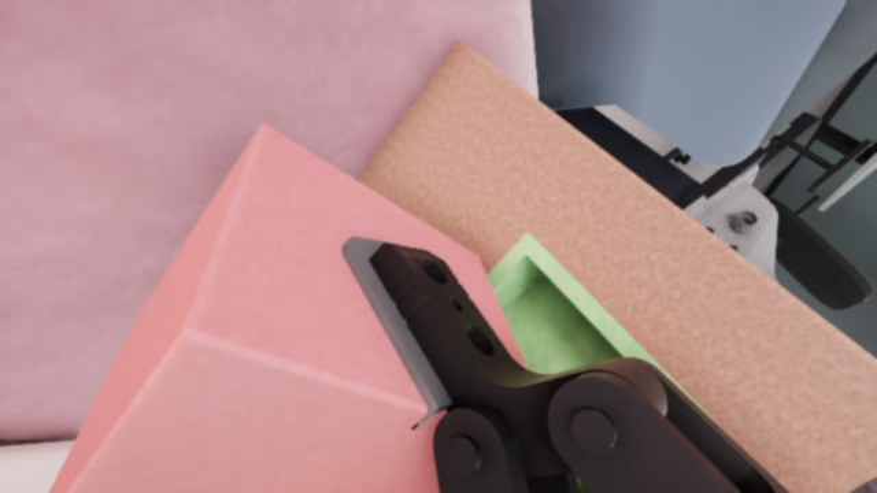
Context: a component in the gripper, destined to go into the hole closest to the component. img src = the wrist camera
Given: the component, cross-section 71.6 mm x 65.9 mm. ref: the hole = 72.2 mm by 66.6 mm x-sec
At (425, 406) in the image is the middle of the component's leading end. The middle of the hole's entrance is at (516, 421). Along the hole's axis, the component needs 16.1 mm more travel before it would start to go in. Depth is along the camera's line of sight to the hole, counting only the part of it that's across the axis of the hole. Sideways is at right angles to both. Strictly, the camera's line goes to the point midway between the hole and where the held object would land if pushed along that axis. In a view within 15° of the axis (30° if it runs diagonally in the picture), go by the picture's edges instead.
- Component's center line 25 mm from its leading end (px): (352, 382)
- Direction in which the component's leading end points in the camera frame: [0.74, 0.44, 0.51]
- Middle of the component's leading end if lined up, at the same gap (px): (490, 434)
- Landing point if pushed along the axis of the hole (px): (455, 397)
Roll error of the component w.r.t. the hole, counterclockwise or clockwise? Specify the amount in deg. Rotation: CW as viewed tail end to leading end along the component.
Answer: 4° clockwise
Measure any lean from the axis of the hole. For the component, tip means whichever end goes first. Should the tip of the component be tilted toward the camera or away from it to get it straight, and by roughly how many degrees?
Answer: Away from the camera, 7°
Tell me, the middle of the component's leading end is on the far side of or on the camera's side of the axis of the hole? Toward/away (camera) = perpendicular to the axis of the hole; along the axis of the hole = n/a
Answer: Far side
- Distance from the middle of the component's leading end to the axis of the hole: 22 mm
